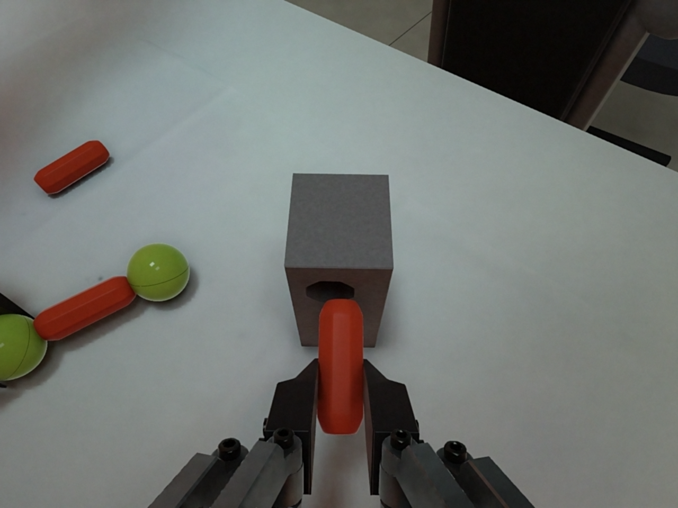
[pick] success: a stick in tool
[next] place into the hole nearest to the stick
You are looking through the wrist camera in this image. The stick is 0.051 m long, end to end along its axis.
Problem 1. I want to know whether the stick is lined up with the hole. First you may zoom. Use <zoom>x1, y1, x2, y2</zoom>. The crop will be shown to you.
<zoom>230, 250, 460, 480</zoom>
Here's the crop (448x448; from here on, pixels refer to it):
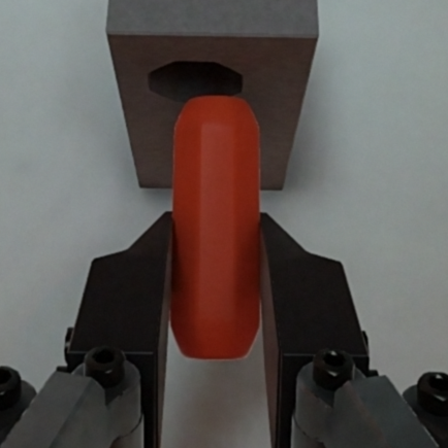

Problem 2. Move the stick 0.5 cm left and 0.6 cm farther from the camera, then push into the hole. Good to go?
No. Swing the stick's tail end 12° closer to the camera, pivoting on its leading end. Then make that move, and slide it straight in.
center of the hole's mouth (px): (195, 83)
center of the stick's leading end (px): (217, 101)
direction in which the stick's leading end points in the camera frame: [0.01, -0.95, 0.32]
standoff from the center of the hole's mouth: 0.7 cm
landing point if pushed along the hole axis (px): (217, 71)
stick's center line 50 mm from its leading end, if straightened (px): (213, 350)
